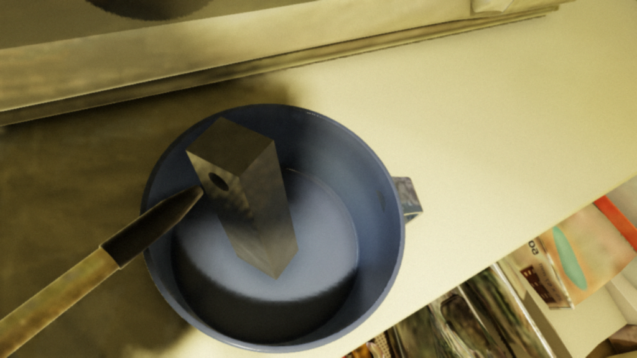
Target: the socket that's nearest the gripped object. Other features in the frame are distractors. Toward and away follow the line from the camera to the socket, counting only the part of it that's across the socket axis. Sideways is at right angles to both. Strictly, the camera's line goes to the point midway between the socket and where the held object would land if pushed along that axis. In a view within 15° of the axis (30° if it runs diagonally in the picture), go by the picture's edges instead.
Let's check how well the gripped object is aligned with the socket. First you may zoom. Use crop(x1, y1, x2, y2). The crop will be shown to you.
crop(110, 140, 280, 310)
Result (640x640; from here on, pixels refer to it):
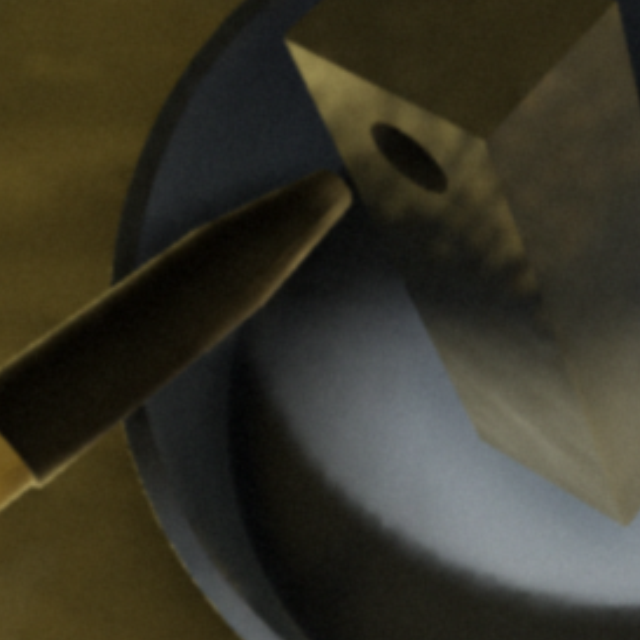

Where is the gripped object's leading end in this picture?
x=337, y=185

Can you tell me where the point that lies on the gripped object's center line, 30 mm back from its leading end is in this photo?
x=42, y=410

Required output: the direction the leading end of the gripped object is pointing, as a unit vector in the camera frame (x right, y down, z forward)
[0.59, -0.56, 0.58]

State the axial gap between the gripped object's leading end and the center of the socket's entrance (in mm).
7.2 mm

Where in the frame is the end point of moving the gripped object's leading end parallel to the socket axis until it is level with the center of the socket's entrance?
x=391, y=130

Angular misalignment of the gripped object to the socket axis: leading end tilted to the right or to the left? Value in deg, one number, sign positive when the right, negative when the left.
7

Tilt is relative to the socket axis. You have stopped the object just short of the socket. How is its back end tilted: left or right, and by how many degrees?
Left, 7°

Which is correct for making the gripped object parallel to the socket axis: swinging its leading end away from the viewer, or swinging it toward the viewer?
toward

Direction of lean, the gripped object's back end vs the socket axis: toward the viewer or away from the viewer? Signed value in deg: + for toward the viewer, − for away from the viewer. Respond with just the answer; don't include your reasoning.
5

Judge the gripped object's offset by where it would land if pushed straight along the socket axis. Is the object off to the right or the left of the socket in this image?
The left

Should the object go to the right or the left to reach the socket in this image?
The right

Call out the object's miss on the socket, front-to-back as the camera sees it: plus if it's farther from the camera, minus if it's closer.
-2.3 mm

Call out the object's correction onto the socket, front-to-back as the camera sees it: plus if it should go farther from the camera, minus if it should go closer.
+2.3 mm
